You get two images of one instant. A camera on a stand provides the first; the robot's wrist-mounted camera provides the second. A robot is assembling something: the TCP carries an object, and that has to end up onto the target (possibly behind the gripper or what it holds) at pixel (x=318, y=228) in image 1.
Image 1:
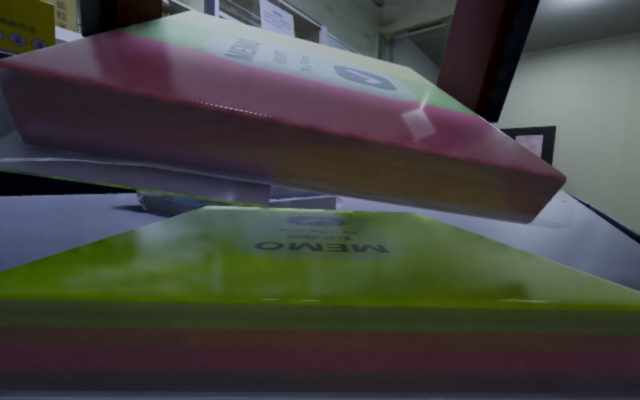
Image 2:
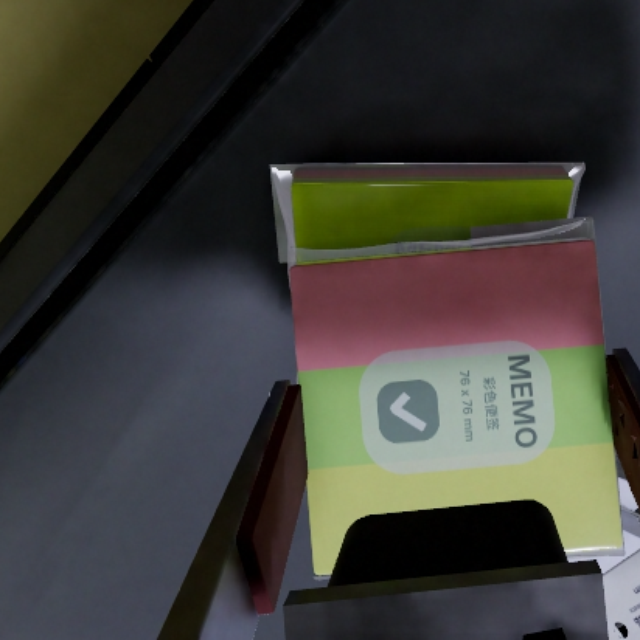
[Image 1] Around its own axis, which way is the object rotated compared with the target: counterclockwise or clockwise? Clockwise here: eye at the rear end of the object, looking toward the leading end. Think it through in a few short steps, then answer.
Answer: Across its leading end, its midline runs from [137, 70] to [440, 135]
Matched to the target, that would run from [146, 65] to [447, 142]
So it's rolled about 7° counterclockwise
=> counterclockwise

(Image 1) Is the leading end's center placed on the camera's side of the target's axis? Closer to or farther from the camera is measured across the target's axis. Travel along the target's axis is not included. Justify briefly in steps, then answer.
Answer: Image 1: leading end at [305, 106], target at [318, 228]
Image 2: leading end at [458, 396], target at [432, 294]
Let g be the gap along the axis, d the offset away from image 1's camera, and s the offset to the right in image 1
s ≈ -4.1 mm
In image 1 it looks 31.4 mm out along the axis: 0.98 g + 0.19 d + 0.01 s = 31.4
In image 2 it looks 27.6 mm out along the axis: 0.64 g + 0.75 d - 0.16 s = 27.6
Solving: g = 30.1 mm, d = 10.2 mm
=> no

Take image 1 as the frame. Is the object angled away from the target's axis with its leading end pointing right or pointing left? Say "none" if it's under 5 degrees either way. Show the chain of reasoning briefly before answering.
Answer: Leading end at [305, 106]
10 mm back along its center line: [314, 65]
If it were straight, that would be at [307, 66]
The difference has a component of 7.7 px right
At about 4.05 px/mm, that's 7.7 / 4.05 = 1.9 mm
Its rear end leans asin(1.9 / 10) = 11° that way, so its leading end points left
=> left

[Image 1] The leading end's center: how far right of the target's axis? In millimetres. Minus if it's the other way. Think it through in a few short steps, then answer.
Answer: Leading end at [305, 106], target at [318, 228]
Gap along the axis ≈ 30.0 mm
Pushed straight on, it lands at [301, 221]
Its miss has a component of 16.6 px left
Scale that way ≈ 4.0 px/mm
Offset = 16.6 / 4.0 = 4.2 mm
=> -4.2

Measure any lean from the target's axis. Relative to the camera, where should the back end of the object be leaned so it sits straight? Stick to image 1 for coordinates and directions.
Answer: Away from the camera

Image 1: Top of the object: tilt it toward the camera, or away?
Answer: Away
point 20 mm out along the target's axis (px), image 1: [321, 141]
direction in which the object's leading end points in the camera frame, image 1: [-0.24, 0.79, 0.56]
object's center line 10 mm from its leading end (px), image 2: [458, 409]
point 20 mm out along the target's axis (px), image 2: [441, 341]
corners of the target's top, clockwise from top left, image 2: [286, 182], [578, 178], [540, 378], [304, 396]
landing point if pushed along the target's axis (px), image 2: [443, 320]
